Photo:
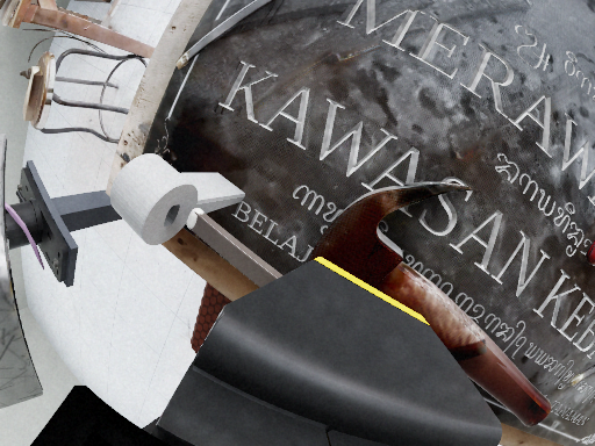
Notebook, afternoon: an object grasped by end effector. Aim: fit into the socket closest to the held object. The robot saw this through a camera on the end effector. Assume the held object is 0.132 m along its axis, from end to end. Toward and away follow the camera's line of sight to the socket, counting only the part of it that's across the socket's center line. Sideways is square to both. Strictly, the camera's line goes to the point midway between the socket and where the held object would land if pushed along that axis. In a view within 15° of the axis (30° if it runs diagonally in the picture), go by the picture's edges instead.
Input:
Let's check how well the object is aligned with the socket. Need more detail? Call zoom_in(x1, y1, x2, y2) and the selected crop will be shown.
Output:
zoom_in(160, 130, 300, 270)
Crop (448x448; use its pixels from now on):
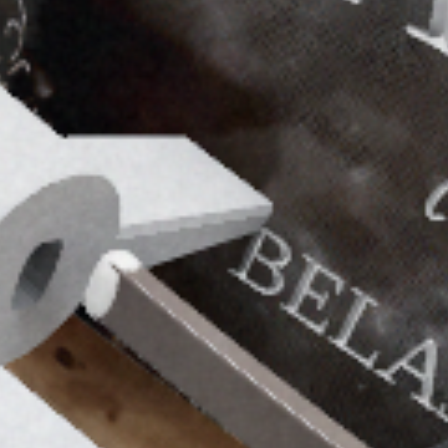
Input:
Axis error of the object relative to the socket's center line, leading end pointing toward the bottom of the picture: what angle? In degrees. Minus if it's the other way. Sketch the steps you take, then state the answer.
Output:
Leading end at (99, 276)
30 mm back along its center line: (277, 423)
If it were straight, that would be at (278, 425)
The difference has a component of 0.8 px toward the top of the picture
At about 8.49 px/mm, that's 0.8 / 8.49 = 0.1 mm
Its back end leans asin(0.1 / 30) = 0° that way
So: 0
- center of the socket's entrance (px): (36, 275)
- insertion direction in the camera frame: [-0.80, -0.59, 0.13]
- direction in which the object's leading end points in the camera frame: [-0.80, -0.58, 0.16]
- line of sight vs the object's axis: 62°
